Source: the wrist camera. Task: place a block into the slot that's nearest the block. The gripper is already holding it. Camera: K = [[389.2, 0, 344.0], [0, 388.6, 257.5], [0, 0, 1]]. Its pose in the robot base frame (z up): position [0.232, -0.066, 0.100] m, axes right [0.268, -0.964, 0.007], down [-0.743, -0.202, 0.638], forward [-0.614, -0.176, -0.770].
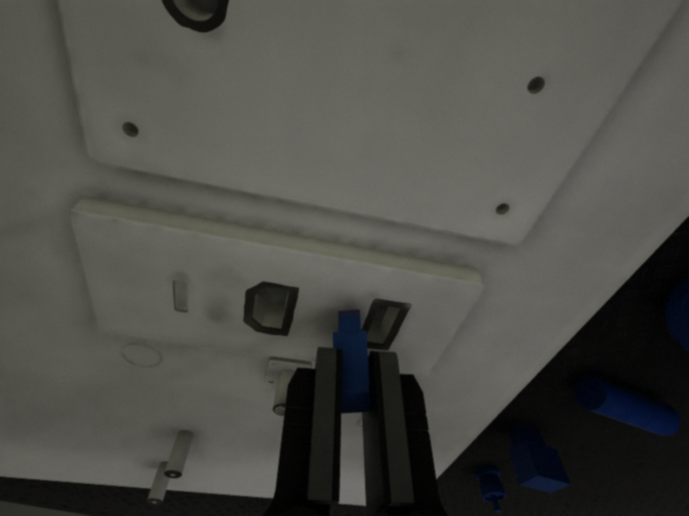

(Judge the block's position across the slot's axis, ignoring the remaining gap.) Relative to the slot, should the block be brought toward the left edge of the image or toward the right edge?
It should be brought toward the right edge.
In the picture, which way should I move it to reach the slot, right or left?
right
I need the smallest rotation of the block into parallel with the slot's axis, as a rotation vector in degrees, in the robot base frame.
[0, -1, 0]
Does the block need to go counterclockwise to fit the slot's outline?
No
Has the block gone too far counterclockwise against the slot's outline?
Yes
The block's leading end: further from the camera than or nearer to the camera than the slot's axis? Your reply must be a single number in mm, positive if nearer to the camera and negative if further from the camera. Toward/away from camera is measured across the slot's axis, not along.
2.8
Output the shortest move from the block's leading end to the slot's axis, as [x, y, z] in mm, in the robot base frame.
[0.9, -10.4, 0.0]
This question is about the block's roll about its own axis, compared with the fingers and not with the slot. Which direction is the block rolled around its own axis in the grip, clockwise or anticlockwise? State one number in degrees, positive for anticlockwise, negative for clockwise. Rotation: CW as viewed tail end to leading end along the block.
11
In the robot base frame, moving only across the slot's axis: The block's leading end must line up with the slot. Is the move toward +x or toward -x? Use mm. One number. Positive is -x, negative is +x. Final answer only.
-0.9
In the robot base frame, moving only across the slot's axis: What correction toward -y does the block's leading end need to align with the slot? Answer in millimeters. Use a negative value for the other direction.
10.4
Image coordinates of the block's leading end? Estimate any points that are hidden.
[351, 329]
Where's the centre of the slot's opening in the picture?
[381, 326]
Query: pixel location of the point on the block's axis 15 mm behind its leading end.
[352, 369]
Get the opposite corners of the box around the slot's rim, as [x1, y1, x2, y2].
[364, 305, 400, 344]
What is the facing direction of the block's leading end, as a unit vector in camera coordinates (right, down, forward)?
[-0.01, -0.63, 0.78]
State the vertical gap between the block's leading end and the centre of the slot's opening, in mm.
3.0
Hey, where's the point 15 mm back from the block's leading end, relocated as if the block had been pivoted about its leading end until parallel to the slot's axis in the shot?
[352, 369]
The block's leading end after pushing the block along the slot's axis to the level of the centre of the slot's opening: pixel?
[350, 322]
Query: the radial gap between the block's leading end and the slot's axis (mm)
10.5
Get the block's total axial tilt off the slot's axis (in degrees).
1
